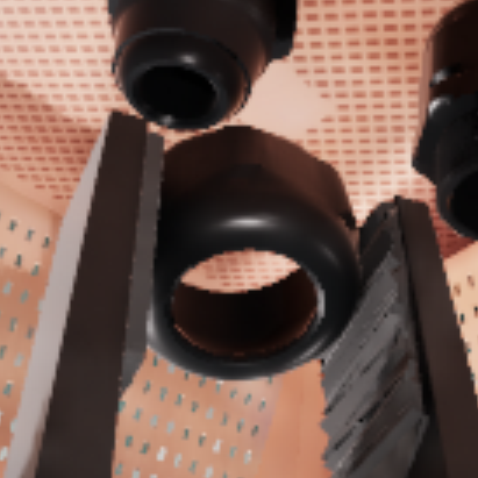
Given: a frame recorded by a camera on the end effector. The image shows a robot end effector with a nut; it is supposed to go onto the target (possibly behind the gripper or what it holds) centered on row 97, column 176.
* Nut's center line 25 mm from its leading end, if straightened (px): (210, 338)
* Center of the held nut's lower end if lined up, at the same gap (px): (154, 181)
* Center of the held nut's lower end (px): (233, 218)
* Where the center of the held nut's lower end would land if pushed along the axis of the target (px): (248, 133)

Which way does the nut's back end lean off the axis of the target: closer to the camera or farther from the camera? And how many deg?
Closer, 23°
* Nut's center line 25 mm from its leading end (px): (244, 304)
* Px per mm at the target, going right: 5.3

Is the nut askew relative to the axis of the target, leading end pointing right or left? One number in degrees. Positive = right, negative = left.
-9

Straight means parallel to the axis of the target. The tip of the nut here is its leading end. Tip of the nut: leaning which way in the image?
Left

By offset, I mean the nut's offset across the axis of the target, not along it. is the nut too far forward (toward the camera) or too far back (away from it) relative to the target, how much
too far back, 6 mm

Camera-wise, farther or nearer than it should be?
Farther

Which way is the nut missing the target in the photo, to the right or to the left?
It's missing it to the right.

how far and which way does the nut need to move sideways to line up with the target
15 mm left
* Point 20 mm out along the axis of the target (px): (154, 179)
